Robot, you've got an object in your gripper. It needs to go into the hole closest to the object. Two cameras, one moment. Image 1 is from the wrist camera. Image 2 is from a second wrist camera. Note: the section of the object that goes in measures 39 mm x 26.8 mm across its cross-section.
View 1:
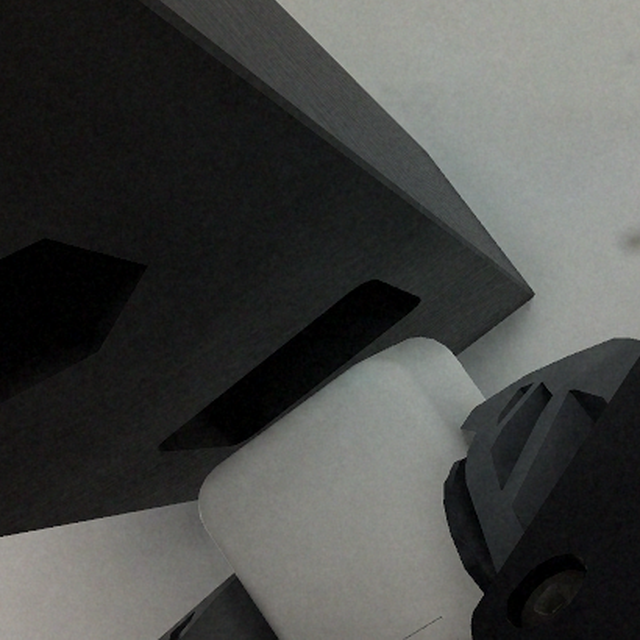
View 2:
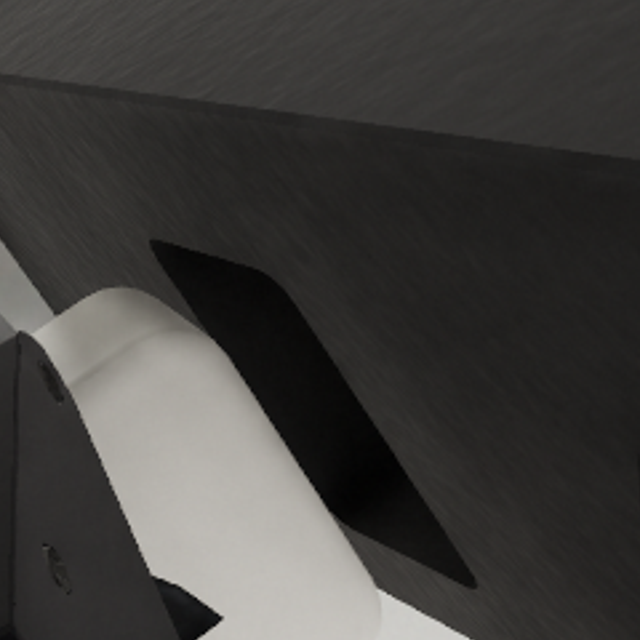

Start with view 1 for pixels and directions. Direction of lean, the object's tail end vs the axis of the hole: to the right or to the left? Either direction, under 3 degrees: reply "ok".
ok
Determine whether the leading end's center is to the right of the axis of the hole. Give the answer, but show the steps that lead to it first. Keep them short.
Leading end at [310, 402], hole at [297, 371]
Gap along the axis ≈ 5.2 mm
Pushed straight in, it lands at [292, 374]
Its miss has a component of 5.8 px to the left
Scale that way ≈ 6.7 px/mm
Offset = 5.8 / 6.7 = 0.9 mm
=> no
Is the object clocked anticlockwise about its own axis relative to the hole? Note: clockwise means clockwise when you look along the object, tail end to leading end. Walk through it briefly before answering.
Across its leading end, its midline runs from [228, 462] to [398, 338]
Matched to the hole, that would run from [223, 465] to [401, 336]
So it's rolled about 6° anticlockwise
=> yes
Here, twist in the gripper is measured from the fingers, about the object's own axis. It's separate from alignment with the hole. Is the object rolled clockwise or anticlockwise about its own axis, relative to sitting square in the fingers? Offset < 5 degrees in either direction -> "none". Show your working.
Across its leading end, its midline runs from [228, 462] to [398, 338]
Square in the fingers, that would run from [222, 465] to [402, 336]
So it's rolled about 7° anticlockwise
=> anticlockwise
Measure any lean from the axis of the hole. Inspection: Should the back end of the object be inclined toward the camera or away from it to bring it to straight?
The back end should be inclined 10° toward the camera.
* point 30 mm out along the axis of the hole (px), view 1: [409, 541]
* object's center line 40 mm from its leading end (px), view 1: [466, 629]
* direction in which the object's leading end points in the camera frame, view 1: [-0.57, -0.81, 0.09]
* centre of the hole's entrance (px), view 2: [309, 411]
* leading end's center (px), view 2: [268, 441]
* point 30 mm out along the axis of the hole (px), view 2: [80, 620]
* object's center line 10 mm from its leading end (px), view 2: [183, 501]
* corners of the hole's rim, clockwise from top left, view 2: [139, 234], [276, 274], [488, 598], [336, 521]
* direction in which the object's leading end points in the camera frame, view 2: [0.81, -0.57, 0.12]
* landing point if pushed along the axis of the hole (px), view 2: [306, 405]
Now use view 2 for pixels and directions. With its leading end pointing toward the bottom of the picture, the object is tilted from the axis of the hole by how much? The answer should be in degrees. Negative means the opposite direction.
+7
